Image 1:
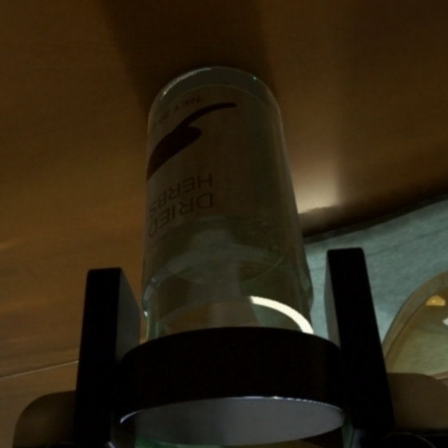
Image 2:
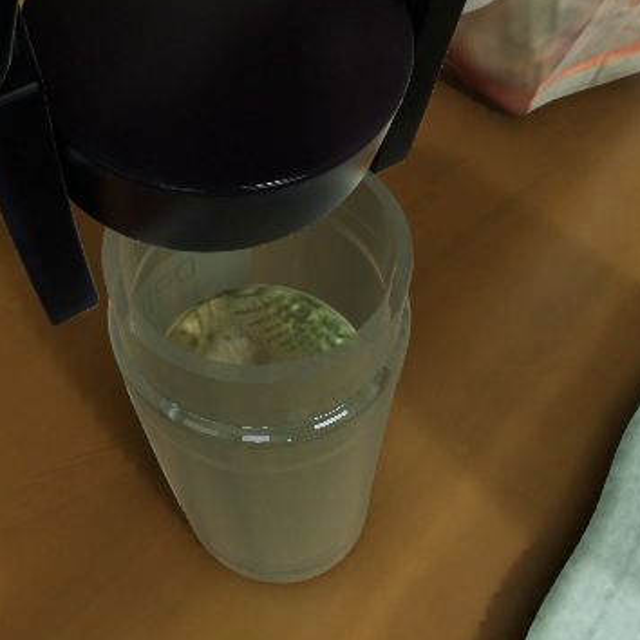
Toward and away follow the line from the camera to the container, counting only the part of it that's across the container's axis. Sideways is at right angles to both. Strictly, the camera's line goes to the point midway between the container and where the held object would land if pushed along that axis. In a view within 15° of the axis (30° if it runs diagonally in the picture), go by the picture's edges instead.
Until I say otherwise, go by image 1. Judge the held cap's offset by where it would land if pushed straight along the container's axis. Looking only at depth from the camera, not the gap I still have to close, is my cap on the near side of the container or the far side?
It's on the near side.

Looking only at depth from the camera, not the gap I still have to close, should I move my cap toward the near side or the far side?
Toward the far side.

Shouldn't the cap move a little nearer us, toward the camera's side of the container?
No

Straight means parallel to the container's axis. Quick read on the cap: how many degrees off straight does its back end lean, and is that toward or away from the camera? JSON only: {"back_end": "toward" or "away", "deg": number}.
{"back_end": "away", "deg": 16}
